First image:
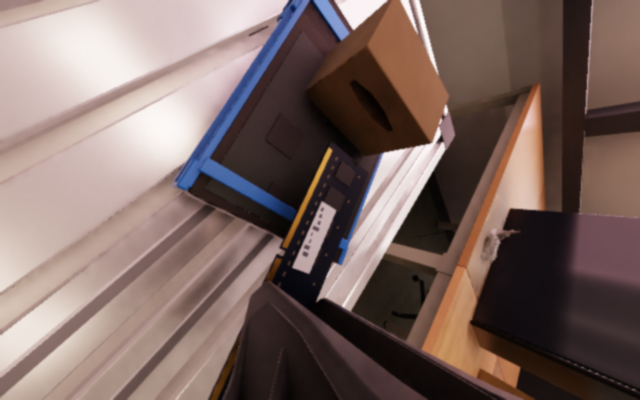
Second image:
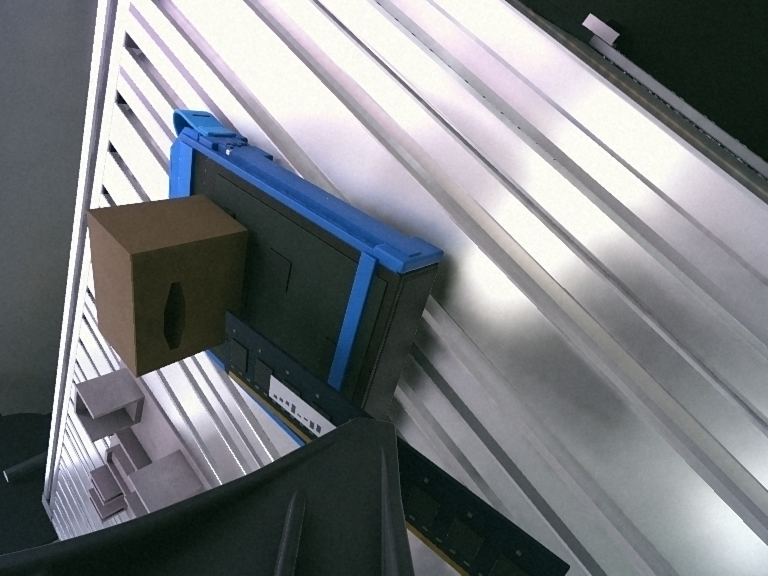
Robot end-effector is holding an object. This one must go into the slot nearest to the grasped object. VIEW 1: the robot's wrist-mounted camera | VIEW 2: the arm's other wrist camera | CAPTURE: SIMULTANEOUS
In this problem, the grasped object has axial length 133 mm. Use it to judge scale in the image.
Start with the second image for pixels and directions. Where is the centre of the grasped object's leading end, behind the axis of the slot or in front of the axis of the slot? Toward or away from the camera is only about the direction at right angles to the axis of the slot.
In front
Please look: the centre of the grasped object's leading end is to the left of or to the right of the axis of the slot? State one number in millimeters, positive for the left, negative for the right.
-7.8
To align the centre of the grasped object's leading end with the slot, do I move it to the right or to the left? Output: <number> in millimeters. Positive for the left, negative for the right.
7.8
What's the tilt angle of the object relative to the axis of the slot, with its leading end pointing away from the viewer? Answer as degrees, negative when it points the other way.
2
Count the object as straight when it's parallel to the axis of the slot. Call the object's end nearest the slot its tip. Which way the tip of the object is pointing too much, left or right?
It points too much to the left.
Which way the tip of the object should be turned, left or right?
It should be turned to the right.
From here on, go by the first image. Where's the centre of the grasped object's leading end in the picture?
[350, 158]
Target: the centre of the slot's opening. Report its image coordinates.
[372, 107]
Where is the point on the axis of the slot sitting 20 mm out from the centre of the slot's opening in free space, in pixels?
[358, 137]
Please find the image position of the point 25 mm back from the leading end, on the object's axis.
[331, 201]
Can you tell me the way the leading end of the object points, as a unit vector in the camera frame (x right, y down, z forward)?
[0.40, -0.89, 0.21]
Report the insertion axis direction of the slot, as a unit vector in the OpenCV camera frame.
[0.43, -0.86, 0.28]
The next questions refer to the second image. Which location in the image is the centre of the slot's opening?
[174, 317]
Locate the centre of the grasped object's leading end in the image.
[226, 341]
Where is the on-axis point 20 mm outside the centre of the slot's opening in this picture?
[201, 345]
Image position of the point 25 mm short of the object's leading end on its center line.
[268, 375]
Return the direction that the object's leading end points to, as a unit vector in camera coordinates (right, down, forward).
[-0.77, -0.44, 0.45]
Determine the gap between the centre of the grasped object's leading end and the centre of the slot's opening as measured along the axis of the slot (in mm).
27.6
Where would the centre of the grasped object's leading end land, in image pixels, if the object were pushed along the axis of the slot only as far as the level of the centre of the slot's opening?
[188, 303]
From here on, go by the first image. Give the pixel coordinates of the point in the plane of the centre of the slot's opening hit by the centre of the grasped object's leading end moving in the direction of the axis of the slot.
[369, 118]
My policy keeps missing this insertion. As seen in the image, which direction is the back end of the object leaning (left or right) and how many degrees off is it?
Right, 2 degrees
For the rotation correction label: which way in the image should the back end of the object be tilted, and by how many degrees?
Left, 2°
